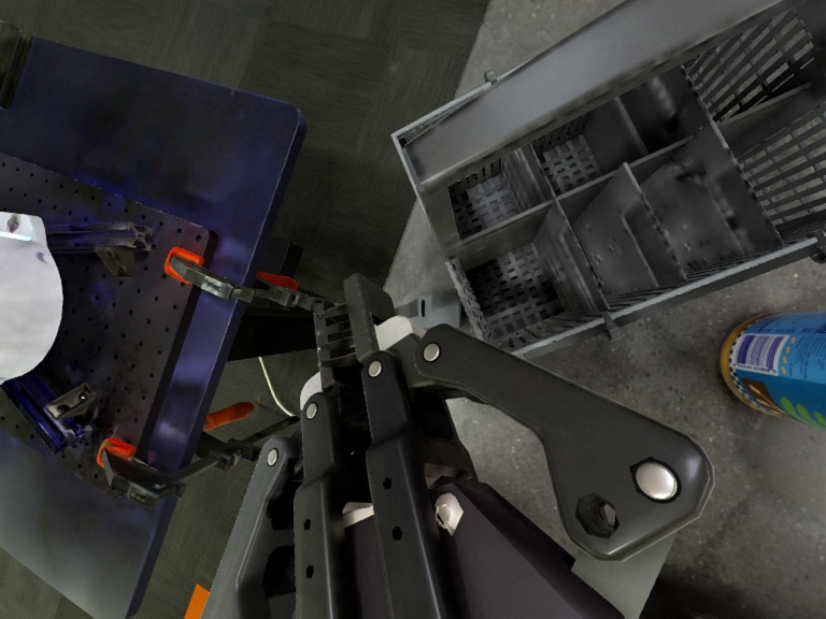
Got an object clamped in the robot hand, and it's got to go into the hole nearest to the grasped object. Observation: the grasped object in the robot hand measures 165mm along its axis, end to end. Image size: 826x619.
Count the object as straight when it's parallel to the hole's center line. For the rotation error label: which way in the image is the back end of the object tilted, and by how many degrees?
Right, 2°

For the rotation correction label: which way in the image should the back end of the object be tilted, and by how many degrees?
Left, 2°

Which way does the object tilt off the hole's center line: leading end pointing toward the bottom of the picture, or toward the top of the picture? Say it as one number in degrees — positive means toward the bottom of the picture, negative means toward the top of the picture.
-6

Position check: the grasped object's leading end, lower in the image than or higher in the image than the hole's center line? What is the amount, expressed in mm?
lower, 0.5 mm

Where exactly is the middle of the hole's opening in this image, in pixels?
[423, 308]

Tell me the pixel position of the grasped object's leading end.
[417, 307]

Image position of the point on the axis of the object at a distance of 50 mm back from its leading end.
[404, 311]

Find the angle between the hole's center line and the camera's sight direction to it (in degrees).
11°

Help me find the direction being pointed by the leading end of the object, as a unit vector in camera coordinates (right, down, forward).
[0.18, -0.06, 0.98]

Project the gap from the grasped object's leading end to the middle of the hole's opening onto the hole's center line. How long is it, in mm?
Can't tell exactly from nearly end-on: probably 11 to 41 mm. A side view would help.

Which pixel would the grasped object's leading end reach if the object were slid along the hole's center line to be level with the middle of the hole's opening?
[423, 309]

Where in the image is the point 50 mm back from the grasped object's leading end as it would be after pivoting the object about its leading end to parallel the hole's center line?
[401, 303]

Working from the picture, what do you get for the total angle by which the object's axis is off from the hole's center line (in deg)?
6°
